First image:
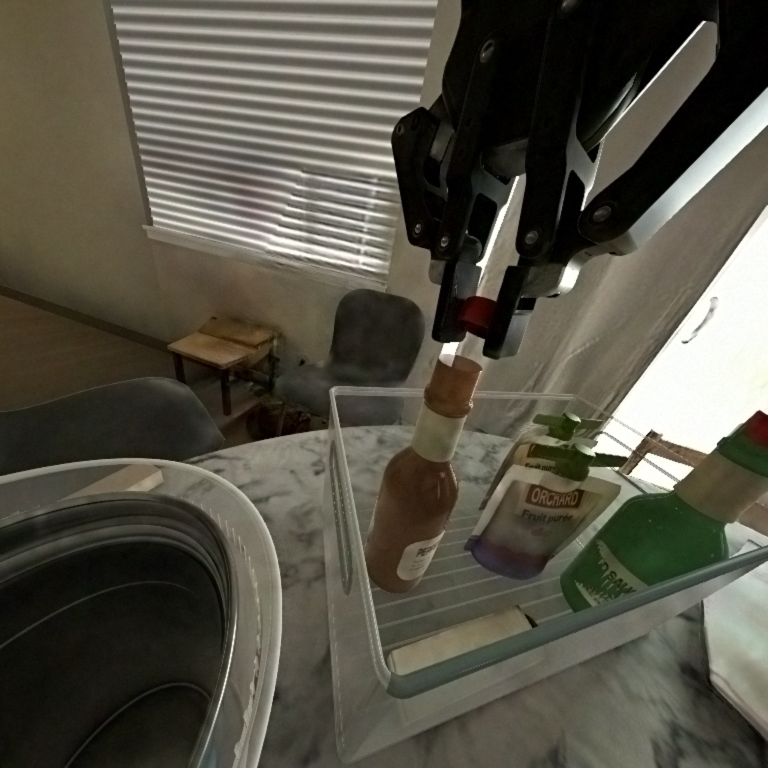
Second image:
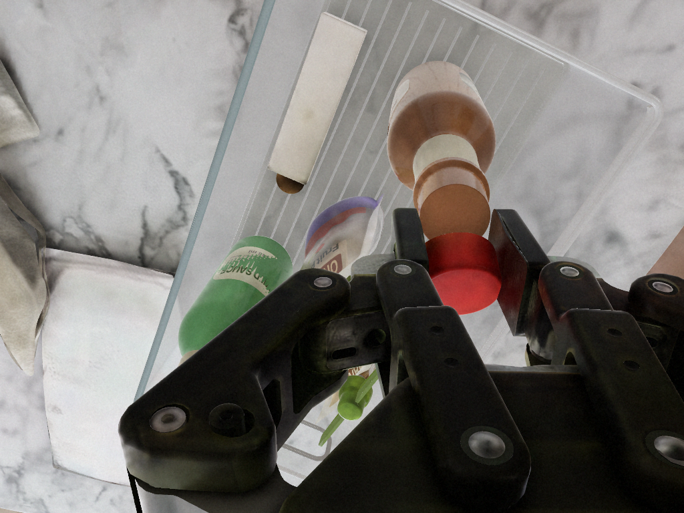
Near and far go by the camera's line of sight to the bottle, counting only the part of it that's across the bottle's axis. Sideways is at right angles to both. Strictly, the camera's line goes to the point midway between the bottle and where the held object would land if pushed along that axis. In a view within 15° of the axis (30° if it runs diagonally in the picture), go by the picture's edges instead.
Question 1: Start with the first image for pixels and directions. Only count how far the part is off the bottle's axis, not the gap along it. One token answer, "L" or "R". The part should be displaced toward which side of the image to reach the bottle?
L
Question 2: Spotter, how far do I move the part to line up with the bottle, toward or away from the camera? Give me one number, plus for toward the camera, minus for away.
+6 mm
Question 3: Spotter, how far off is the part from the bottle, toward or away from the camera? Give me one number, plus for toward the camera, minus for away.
-6 mm
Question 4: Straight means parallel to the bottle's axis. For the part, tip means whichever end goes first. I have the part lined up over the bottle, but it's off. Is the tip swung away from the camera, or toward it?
Toward the camera.
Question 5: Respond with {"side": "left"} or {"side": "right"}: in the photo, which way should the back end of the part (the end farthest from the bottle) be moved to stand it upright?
{"side": "left"}
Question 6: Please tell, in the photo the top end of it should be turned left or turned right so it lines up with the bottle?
left
